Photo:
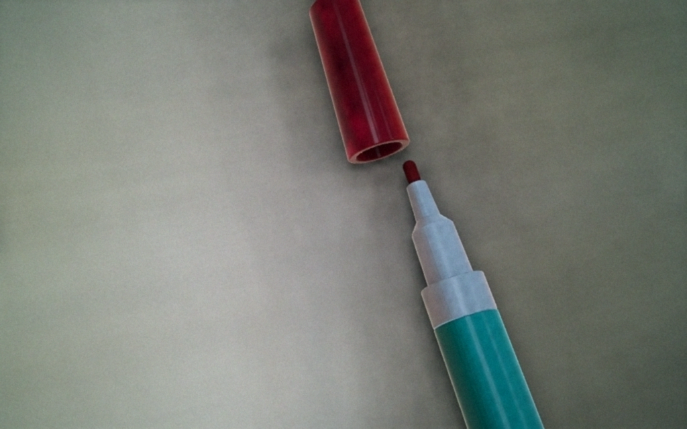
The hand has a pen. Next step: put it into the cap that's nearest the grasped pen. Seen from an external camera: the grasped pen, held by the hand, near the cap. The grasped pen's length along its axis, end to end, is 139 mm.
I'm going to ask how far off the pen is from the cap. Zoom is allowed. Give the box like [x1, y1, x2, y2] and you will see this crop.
[310, 110, 490, 290]
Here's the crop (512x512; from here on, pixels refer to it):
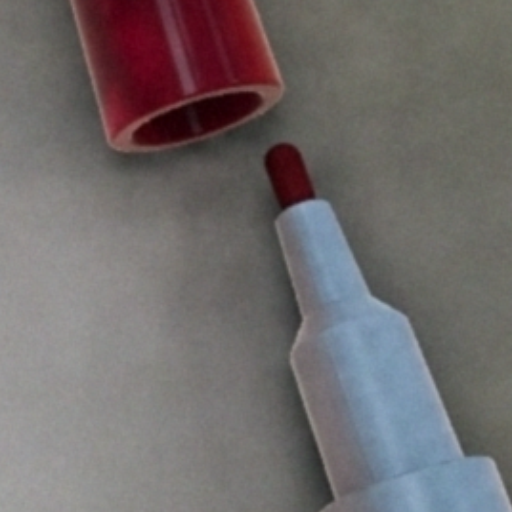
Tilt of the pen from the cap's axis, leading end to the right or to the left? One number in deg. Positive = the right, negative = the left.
-2
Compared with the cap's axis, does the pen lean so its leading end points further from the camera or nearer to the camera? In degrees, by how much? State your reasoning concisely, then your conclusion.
If it were straight, the pen would be seen about 78° from end-on
It's seen about 67° from end-on
Its rear end leans 78 - 67 = 11° nearer to the camera, so its leading end points further from the camera
So: Further, 11°
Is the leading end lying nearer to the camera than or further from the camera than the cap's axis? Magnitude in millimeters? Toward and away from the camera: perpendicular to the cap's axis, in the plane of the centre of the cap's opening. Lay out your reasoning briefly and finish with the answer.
Leading end at (277, 146), cap at (197, 119)
Gap along the axis ≈ 3.8 mm
Pushed straight in, it lands at (265, 108)
Its miss has a component of 10.8 px further from the camera
Scale that way ≈ 2.6 px/mm
Offset = 10.8 / 2.6 = 4.2 mm
So: Further, 4.2 mm
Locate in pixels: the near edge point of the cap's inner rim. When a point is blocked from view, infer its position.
(190, 103)
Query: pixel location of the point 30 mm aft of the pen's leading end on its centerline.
(386, 443)
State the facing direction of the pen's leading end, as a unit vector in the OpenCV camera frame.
[-0.28, -0.90, 0.34]
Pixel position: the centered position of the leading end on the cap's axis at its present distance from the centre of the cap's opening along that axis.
(209, 157)
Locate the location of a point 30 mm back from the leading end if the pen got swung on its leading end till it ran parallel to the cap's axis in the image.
(375, 454)
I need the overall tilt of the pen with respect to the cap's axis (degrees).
11°
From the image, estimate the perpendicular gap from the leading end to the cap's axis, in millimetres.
7.6 mm
